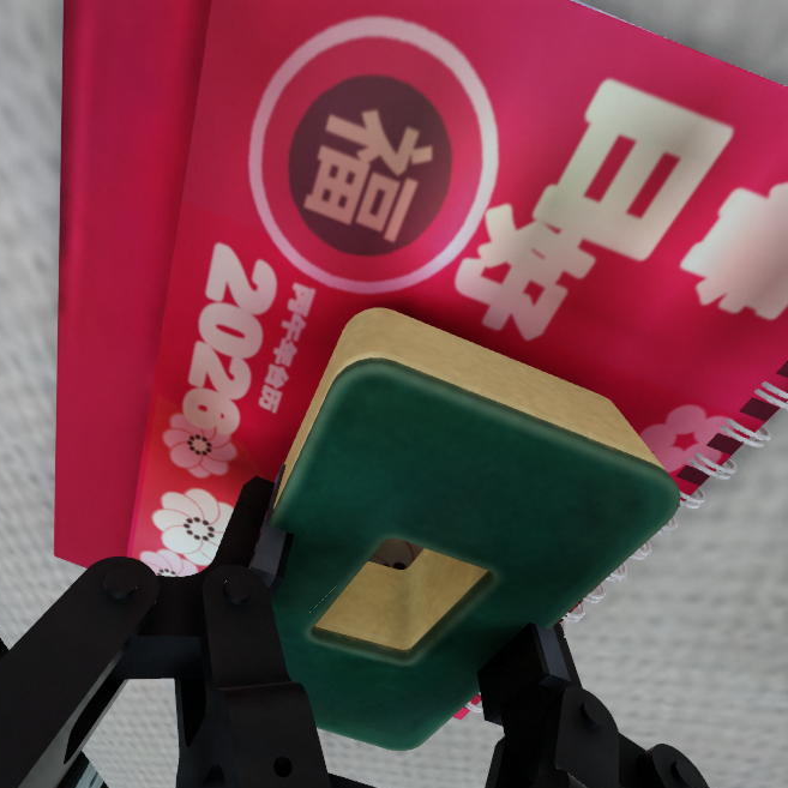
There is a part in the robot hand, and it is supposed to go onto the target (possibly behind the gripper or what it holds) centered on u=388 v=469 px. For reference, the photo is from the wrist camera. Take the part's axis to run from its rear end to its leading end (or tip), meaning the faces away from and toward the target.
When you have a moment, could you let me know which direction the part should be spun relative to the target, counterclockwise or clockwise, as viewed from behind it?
Counterclockwise
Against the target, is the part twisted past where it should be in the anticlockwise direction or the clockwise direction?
clockwise
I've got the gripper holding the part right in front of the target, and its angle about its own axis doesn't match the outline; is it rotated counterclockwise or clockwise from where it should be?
It's rotated 3.7° clockwise from where it should be.
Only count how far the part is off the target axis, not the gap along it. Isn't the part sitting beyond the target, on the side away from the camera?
Yes
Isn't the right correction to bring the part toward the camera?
Yes
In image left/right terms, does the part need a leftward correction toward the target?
Yes
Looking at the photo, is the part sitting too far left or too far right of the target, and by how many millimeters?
Too far right, 2.8 mm
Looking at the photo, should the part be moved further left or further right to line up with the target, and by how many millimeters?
Further left, 2.8 mm
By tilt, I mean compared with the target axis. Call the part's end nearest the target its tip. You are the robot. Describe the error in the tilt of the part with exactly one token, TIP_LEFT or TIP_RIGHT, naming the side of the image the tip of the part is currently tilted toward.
TIP_LEFT
